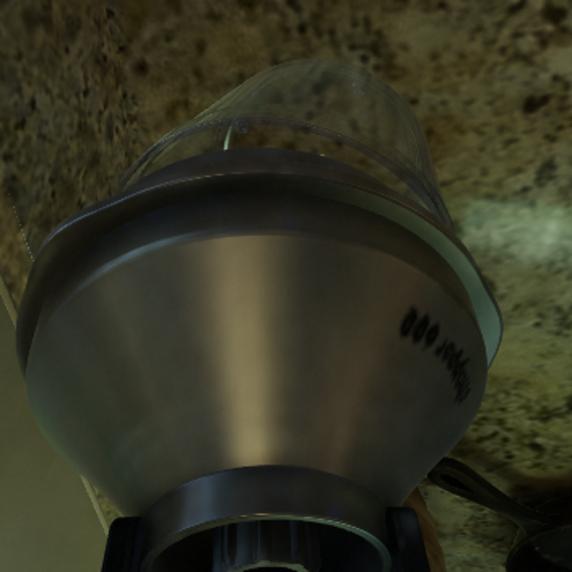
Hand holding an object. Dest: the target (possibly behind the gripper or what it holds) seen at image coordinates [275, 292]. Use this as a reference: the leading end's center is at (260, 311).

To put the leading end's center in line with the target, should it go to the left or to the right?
right

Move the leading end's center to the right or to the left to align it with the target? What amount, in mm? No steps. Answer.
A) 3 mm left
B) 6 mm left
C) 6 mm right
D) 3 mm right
D

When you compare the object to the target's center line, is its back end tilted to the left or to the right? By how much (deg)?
right, 15 deg

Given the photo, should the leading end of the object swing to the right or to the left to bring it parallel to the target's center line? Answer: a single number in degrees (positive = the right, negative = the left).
+15

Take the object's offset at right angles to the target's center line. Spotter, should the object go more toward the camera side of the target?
No

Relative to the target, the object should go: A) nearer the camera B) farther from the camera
B

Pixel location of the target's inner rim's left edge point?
(108, 232)

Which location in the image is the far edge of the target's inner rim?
(238, 393)

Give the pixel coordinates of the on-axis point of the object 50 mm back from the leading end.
(263, 439)

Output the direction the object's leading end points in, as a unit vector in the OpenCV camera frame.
[-0.06, -0.64, 0.76]

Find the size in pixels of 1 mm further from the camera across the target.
2.0

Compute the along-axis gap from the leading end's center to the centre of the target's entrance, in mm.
20 mm

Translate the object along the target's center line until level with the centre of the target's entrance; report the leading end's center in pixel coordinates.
(273, 275)
